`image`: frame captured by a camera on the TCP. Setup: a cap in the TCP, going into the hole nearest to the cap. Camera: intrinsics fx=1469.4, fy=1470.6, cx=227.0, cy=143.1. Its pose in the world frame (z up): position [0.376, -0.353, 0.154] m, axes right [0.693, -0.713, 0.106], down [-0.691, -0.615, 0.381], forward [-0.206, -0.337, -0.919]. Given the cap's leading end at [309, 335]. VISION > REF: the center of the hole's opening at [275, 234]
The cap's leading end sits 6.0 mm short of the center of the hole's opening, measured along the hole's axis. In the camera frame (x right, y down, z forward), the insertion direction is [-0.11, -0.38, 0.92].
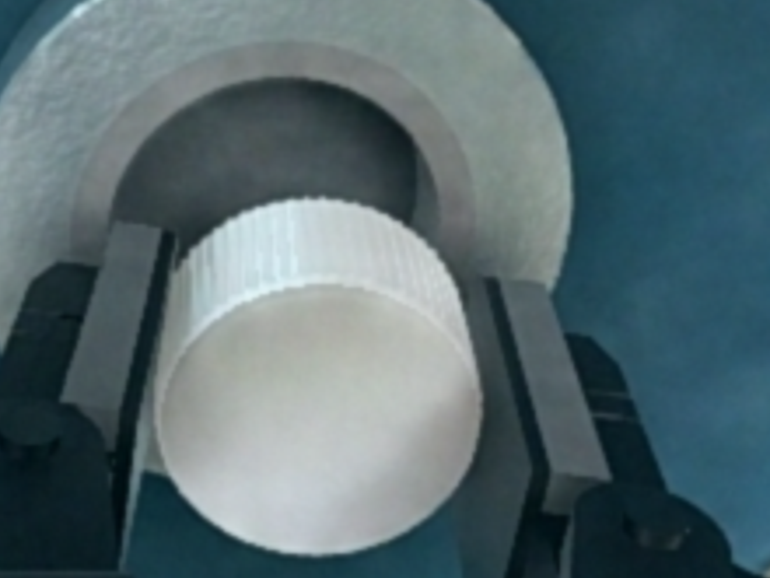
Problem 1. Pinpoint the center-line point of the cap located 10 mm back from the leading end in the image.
[315, 385]
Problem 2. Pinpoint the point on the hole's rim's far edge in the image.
[318, 371]
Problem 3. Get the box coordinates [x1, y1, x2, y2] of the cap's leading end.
[157, 196, 462, 463]
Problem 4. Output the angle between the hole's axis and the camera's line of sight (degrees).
27
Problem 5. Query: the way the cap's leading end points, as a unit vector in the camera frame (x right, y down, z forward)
[0.00, -0.38, 0.93]
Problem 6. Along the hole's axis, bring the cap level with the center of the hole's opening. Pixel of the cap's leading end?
[301, 308]
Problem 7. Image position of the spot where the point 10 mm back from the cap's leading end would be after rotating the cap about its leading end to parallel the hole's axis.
[325, 385]
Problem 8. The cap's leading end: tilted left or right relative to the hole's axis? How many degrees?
6° right
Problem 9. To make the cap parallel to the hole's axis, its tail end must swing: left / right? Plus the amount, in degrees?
6° right
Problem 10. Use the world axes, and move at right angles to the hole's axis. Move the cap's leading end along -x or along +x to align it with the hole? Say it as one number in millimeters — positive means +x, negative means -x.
5
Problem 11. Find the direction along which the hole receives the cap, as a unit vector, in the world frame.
[0.00, 0.00, -1.00]
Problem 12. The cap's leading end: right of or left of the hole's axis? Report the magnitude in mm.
0 mm
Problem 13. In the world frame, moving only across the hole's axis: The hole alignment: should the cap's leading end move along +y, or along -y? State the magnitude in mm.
9 mm +y
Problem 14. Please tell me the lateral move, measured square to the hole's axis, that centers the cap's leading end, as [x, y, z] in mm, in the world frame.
[4.5, 8.6, 0.0]
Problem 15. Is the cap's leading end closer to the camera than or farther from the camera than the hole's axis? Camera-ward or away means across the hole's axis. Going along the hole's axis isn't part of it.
Farther
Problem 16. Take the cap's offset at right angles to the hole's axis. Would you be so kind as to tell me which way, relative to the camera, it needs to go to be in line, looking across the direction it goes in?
Toward the camera
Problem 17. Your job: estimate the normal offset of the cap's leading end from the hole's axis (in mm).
10
